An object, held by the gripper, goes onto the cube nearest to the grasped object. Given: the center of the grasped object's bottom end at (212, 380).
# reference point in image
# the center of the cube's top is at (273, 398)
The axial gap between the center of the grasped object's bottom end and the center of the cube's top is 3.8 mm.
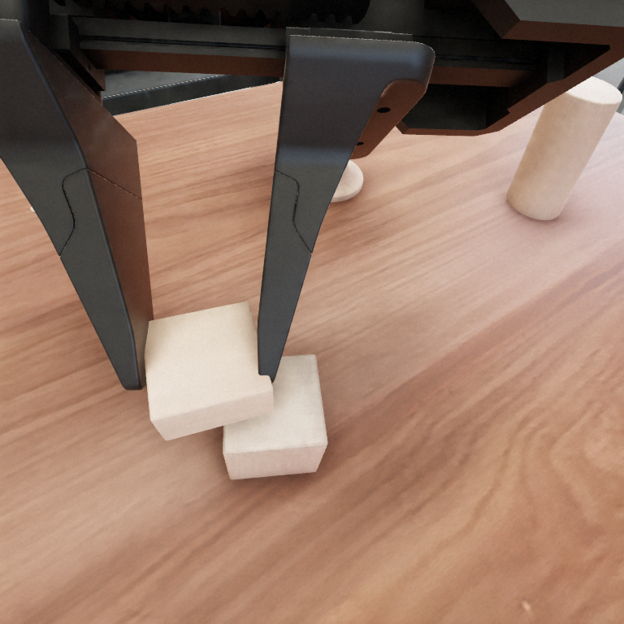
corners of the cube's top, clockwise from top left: (224, 357), (316, 353), (328, 445), (222, 454)
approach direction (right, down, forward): [-0.08, 0.59, 0.80]
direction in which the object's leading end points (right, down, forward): [-0.08, 0.58, 0.81]
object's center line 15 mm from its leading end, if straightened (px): (204, 353)
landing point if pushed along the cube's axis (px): (213, 386)

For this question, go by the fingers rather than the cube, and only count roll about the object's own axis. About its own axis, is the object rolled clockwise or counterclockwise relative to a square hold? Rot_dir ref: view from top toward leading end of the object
counterclockwise

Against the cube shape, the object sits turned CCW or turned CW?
CCW

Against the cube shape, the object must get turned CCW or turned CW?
CW

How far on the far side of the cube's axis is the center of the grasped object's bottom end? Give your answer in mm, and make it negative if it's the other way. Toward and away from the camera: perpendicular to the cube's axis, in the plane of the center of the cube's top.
7

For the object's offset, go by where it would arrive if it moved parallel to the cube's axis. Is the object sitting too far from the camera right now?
Yes

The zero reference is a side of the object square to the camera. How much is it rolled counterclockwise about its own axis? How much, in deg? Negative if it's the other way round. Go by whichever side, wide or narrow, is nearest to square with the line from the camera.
-4
